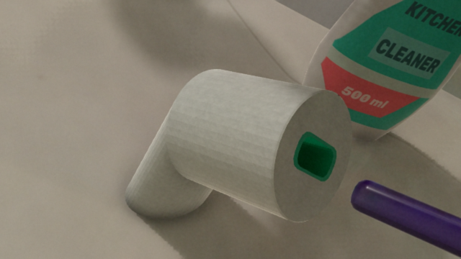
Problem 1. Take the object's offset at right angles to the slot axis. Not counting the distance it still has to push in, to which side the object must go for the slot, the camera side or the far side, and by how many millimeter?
To the far side, 6.1 mm.

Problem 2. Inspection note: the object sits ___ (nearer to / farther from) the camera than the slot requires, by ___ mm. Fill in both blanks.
Nearer to, 6.1 mm

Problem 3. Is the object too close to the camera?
Yes.

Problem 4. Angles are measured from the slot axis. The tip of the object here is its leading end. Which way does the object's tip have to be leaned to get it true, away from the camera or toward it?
Away

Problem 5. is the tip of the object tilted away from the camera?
no

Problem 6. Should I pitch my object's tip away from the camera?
Yes.

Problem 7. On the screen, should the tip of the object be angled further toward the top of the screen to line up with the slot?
No

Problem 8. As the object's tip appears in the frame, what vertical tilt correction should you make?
Tip tilted down

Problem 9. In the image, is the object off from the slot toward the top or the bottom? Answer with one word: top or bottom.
bottom
